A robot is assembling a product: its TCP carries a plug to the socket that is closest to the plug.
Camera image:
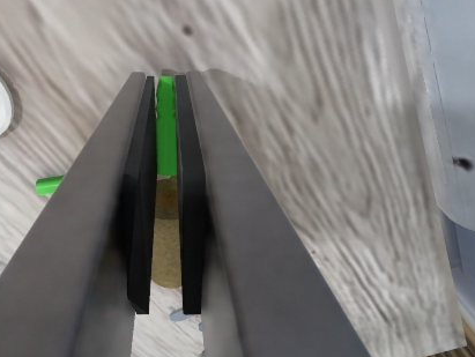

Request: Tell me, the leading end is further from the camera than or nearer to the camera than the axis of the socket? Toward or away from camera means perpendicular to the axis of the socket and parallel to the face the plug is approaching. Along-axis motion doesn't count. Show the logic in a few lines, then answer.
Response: Leading end at (168, 172), socket at (169, 197)
Gap along the axis ≈ 6.0 mm
Pushed straight in, it lands at (168, 188)
Its miss has a component of 9.5 px further from the camera
Scale that way ≈ 2.25 px/mm
Offset = 9.5 / 2.25 = 4.2 mm
Answer: further
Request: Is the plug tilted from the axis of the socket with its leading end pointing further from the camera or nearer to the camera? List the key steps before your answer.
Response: If it were straight, the plug would be seen about 52° from end-on
It's seen about 74° from end-on
Its back end leans 74 - 52 = 22° further from the camera, so its leading end points nearer to the camera
Answer: nearer
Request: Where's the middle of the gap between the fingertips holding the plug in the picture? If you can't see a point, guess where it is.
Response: (167, 121)
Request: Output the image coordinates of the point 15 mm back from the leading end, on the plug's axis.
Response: (166, 122)
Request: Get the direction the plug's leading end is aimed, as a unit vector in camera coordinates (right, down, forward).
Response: [0.02, 0.99, 0.16]
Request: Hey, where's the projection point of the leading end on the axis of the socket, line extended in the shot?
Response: (169, 181)
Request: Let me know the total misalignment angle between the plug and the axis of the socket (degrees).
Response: 23°
